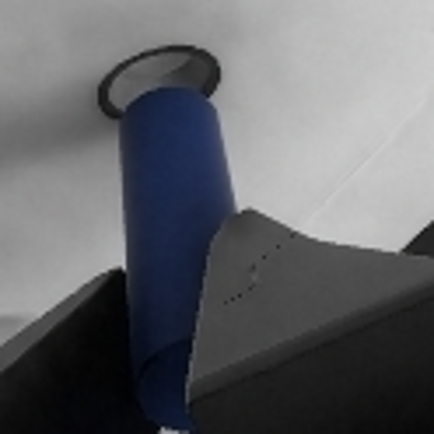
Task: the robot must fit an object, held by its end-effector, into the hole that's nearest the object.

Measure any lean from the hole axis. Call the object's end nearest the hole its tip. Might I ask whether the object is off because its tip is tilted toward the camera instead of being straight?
No

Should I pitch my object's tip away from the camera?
No.

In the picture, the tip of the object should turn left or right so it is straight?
left

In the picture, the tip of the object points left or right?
right

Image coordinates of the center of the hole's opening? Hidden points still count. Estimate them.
[159, 86]

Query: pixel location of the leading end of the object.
[169, 126]

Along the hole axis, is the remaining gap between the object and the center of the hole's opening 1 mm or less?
No

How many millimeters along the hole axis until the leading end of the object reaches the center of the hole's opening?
8 mm

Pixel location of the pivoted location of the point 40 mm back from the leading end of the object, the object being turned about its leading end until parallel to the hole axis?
[239, 379]

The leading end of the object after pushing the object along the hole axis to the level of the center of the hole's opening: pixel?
[157, 85]

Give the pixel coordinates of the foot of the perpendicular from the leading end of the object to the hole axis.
[171, 126]
